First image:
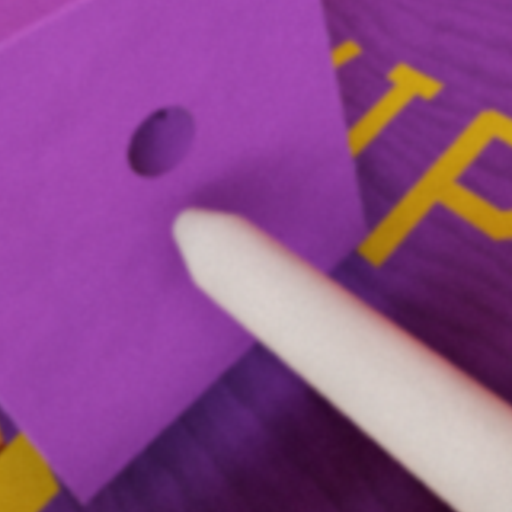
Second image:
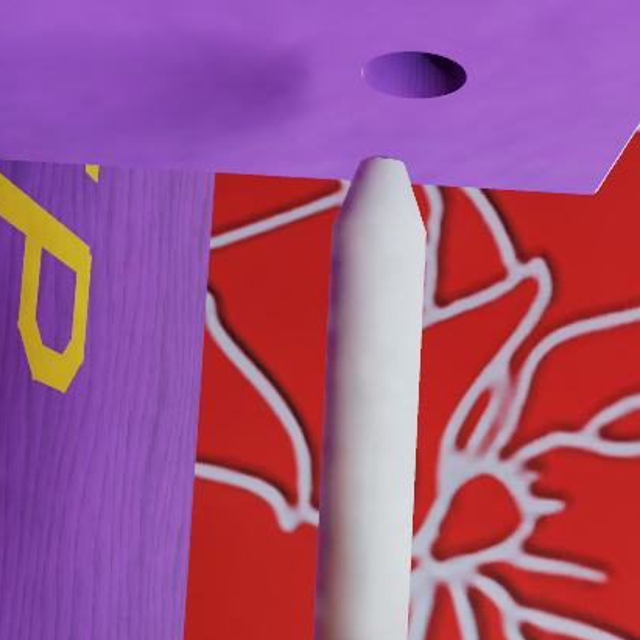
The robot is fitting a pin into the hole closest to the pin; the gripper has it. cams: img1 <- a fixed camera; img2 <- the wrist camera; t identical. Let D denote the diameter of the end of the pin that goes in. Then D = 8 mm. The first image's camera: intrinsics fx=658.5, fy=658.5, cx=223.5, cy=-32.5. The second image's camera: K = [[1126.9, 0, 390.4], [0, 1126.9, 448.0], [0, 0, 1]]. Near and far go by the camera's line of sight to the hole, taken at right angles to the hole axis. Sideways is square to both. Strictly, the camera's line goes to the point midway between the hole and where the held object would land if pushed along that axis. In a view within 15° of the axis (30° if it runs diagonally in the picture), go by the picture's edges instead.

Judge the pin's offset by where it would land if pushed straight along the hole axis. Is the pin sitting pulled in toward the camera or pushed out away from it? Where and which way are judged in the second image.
Pulled in toward the camera, 4.1 mm.

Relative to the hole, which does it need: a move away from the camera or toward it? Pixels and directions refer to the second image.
away

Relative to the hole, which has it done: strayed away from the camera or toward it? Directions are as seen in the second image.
toward

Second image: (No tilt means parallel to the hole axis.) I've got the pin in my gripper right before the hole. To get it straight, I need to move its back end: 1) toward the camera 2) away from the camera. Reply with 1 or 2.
1

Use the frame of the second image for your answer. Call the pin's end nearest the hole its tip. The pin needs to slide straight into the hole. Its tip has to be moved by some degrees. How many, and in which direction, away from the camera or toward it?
7 degrees, away from the camera.

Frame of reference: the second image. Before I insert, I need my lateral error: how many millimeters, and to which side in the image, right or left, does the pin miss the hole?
2.4 mm, left
